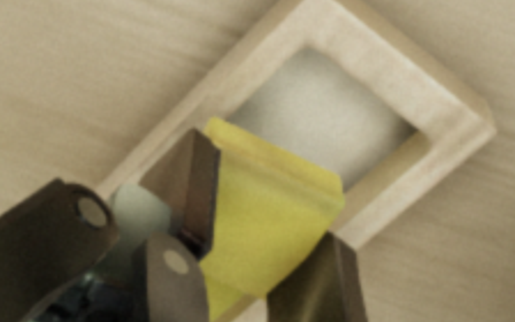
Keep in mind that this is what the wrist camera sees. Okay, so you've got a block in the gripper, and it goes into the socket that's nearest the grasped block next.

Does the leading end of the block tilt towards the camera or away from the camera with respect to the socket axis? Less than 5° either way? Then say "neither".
neither

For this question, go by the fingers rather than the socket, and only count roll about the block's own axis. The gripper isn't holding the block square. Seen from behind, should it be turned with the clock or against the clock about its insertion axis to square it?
It should be turned with the clock.

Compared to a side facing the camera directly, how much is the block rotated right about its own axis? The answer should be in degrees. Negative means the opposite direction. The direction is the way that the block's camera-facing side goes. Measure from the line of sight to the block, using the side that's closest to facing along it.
29

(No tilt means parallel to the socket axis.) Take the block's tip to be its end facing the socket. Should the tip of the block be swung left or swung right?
It should be swung right.

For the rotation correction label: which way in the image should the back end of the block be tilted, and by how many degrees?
Left, 3°

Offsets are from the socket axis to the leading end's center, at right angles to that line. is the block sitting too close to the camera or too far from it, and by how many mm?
too far from the camera, 7.3 mm

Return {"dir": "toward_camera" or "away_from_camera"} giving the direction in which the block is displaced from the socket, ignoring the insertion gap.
{"dir": "away_from_camera"}

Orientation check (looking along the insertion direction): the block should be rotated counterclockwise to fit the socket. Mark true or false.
False

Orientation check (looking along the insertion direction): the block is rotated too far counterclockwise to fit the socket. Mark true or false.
True
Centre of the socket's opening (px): (313, 148)
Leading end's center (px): (242, 196)
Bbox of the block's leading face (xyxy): [147, 112, 341, 274]
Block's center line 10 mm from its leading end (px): (243, 224)
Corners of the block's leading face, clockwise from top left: (212, 112), (341, 174), (271, 274), (147, 217)
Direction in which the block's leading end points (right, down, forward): [0.08, -0.38, 0.92]
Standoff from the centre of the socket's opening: 9.8 mm
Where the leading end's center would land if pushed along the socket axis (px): (244, 171)
